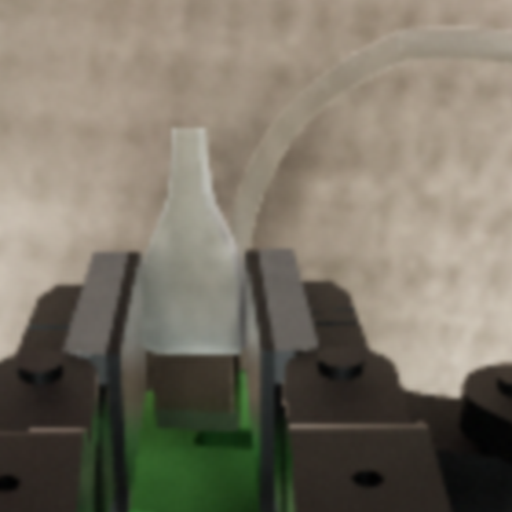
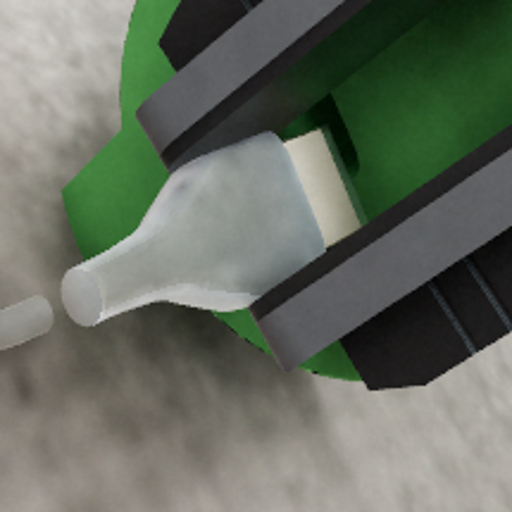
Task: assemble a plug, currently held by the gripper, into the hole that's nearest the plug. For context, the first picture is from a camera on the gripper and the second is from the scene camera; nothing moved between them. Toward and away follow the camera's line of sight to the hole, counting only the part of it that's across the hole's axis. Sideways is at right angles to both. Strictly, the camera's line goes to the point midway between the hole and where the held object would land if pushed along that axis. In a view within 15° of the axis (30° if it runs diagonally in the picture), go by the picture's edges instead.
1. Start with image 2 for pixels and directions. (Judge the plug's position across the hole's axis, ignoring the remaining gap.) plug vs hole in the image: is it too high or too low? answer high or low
low
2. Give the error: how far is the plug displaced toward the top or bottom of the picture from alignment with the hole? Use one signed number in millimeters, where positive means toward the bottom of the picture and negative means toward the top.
+7.0 mm
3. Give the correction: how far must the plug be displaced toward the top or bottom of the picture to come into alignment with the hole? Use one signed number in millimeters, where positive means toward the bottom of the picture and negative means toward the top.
-7.0 mm
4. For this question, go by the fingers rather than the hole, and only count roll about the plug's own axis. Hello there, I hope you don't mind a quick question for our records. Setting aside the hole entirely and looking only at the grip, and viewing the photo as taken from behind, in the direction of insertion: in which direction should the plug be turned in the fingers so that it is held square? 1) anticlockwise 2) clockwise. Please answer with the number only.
1
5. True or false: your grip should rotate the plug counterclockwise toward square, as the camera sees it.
True
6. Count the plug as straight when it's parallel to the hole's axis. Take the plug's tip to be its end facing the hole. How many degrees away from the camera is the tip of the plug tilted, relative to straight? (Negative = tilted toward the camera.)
-2°
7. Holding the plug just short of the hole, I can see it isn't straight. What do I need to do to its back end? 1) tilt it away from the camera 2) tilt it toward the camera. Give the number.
2
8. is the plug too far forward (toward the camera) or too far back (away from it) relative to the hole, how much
too far forward, 2.0 mm
